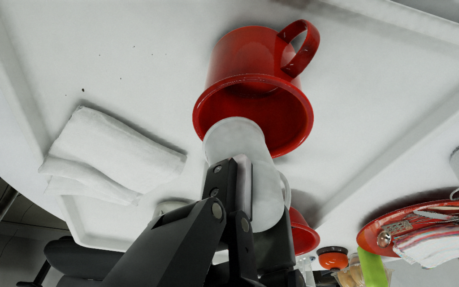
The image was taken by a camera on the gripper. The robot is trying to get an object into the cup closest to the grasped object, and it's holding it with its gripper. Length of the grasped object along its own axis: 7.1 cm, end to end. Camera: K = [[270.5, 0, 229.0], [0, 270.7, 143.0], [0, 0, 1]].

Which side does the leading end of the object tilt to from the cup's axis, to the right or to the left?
Left
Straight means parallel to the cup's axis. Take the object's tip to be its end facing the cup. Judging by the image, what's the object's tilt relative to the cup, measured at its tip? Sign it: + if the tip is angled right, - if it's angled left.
-13.2°
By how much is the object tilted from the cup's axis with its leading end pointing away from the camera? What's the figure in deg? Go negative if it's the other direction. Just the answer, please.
19.5
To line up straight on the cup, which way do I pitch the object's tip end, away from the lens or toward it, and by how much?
Toward the lens, 19.5°
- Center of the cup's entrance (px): (251, 126)
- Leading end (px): (233, 145)
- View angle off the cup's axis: 46.2 deg
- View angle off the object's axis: 32.4 deg
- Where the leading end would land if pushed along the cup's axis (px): (234, 126)
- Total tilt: 23.4 deg
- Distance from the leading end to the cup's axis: 13 mm
